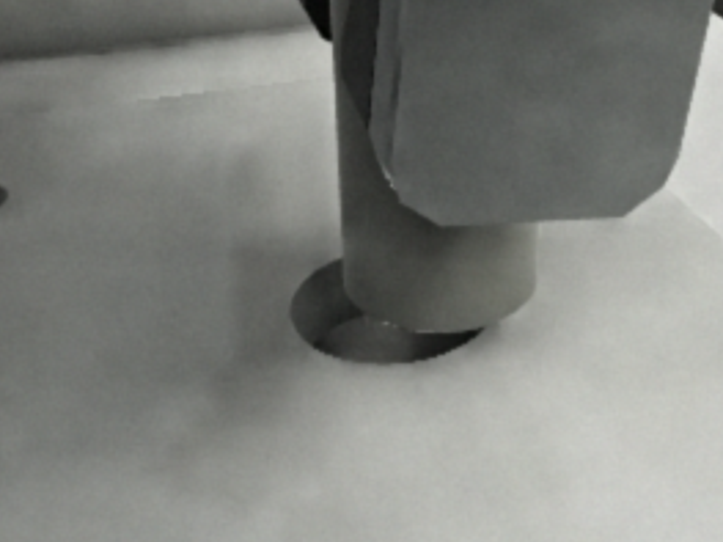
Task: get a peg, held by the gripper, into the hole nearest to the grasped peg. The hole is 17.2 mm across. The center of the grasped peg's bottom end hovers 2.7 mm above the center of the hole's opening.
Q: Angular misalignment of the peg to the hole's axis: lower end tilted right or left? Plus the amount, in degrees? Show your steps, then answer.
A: Lower end at (441, 278)
10 mm back along its center line: (440, 171)
If it were straight, that would be at (438, 170)
The difference has a component of 2.6 px right
At about 12.54 px/mm, that's 2.6 / 12.54 = 0.2 mm
Its top leans asin(0.2 / 10) = 1° that way, so its lower end points left
Answer: Left, 1 degree
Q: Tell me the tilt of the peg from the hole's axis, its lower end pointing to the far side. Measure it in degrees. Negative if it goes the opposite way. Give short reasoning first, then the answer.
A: If it were straight, the peg would be seen about 57° from end-on
It's seen about 57° from end-on
Its top leans 57 - 57 = 0°
Answer: 0
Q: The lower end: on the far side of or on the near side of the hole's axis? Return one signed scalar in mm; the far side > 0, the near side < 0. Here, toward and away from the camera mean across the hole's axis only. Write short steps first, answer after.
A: Lower end at (441, 278), hole at (394, 298)
Gap along the axis ≈ 2.7 mm
Pushed straight in, it lands at (442, 305)
Its miss has a component of 9.5 px to the near side
Scale that way ≈ 6.69 px/mm
Offset = 9.5 / 6.69 = 1.4 mm
Answer: -1.4
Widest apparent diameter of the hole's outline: 204 px
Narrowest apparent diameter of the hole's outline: 114 px
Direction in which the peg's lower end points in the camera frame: [-0.02, 0.93, 0.38]
